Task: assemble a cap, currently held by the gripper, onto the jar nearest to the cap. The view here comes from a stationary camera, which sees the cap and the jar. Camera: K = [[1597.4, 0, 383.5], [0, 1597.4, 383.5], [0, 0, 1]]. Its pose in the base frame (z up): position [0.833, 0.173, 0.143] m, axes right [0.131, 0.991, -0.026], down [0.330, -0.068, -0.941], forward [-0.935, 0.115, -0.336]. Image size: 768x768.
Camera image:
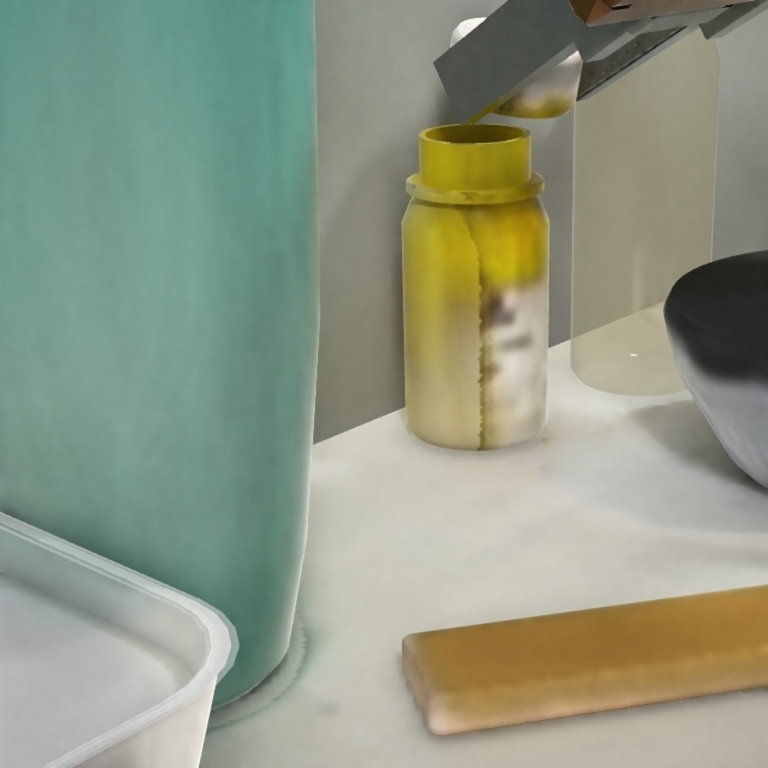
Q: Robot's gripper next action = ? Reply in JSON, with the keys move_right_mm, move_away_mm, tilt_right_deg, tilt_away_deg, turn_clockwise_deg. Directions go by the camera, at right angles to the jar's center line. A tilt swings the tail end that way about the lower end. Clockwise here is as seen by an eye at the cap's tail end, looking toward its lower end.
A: {"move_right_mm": -7.9, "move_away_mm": -8.9, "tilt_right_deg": -11, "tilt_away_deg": 9, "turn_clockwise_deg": 0}
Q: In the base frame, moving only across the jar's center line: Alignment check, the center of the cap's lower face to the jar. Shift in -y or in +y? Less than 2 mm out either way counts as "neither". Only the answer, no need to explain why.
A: -y
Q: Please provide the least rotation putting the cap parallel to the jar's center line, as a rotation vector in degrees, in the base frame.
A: [9, -11, 0]
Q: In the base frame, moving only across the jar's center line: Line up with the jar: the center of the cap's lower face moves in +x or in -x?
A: +x
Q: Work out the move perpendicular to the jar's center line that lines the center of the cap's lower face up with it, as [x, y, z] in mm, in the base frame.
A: [7.2, -9.4, 0.0]
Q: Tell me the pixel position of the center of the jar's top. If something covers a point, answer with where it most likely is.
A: (474, 133)
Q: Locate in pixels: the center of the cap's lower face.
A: (508, 95)
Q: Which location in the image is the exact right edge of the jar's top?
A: (531, 132)
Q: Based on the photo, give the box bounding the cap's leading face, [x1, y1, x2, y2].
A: [442, 71, 574, 120]
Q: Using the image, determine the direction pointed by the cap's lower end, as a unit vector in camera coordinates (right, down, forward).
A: [-0.15, 0.86, 0.49]
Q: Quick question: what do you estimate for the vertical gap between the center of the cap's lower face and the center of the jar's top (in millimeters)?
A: 7
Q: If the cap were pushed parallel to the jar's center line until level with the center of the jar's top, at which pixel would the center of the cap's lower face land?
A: (508, 126)
